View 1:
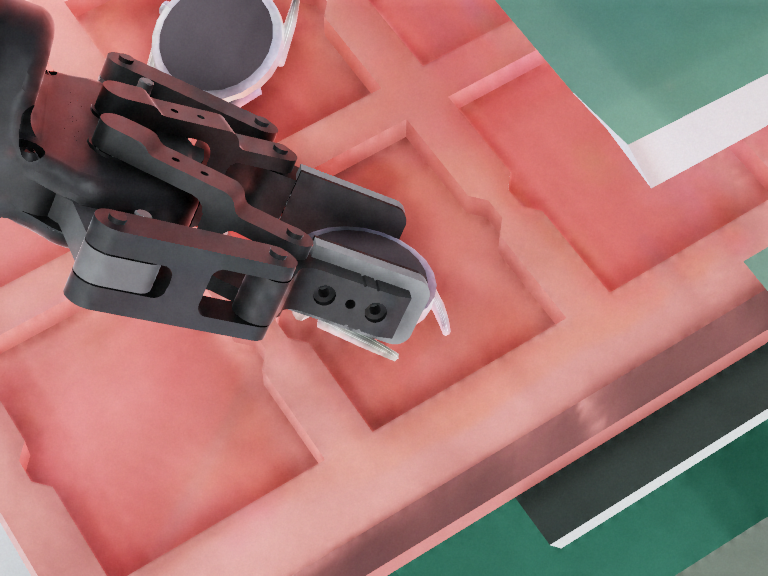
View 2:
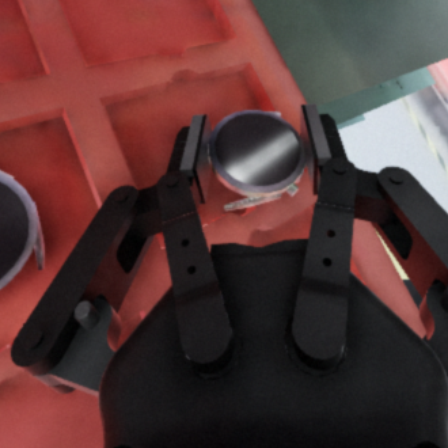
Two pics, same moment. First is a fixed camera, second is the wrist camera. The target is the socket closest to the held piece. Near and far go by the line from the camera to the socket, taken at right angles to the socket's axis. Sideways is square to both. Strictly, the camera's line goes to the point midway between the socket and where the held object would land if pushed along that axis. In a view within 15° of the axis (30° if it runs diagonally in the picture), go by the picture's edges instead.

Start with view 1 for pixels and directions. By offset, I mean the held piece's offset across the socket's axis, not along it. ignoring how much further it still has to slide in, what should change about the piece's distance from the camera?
make it farther
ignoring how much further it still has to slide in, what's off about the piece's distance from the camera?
it's too close
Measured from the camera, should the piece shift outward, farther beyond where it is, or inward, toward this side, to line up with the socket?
Outward
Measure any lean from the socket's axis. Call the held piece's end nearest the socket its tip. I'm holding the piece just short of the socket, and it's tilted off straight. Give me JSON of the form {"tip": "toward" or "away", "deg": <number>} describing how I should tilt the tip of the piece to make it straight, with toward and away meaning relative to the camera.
{"tip": "away", "deg": 21}
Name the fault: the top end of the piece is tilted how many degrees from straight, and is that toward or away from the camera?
21 degrees away from the camera
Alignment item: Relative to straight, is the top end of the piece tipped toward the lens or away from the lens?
The top end is tipped 21° away from the lens.
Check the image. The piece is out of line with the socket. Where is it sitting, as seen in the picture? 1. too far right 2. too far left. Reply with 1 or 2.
2
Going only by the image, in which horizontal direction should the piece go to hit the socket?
Rightward
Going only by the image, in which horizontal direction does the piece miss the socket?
Leftward
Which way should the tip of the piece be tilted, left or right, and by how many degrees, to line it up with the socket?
Right, 11 degrees
